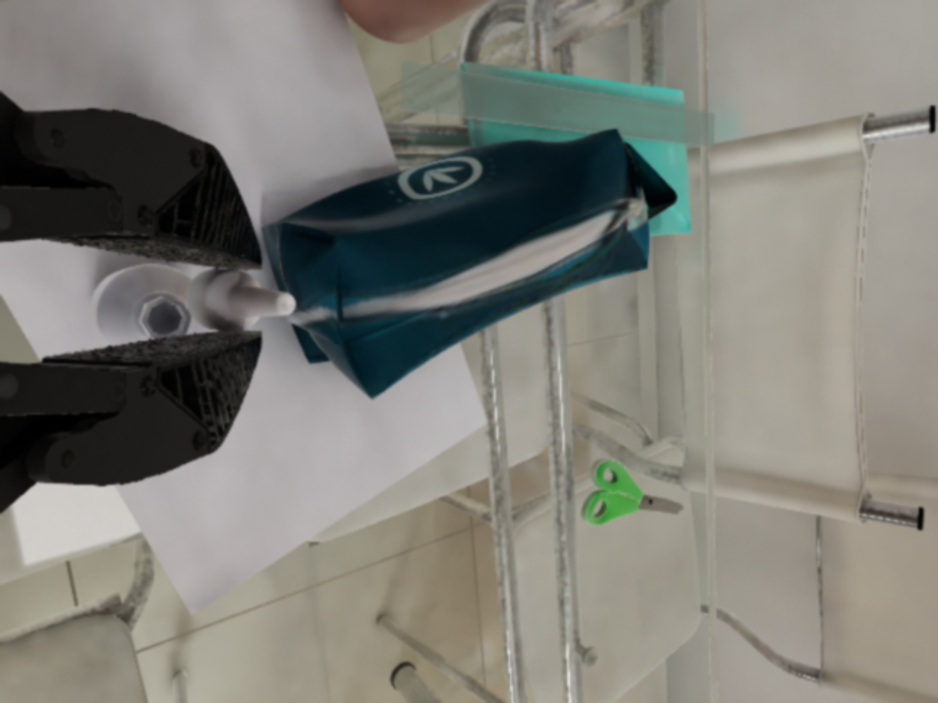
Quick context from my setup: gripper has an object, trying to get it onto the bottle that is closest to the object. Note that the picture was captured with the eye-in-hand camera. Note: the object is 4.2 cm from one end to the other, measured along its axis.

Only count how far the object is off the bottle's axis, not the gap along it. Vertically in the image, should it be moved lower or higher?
Lower
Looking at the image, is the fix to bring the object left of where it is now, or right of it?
The fix is to bring it left.
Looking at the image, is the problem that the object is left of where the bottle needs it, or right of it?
It's right of it.
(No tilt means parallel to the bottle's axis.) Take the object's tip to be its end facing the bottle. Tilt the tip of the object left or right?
Right
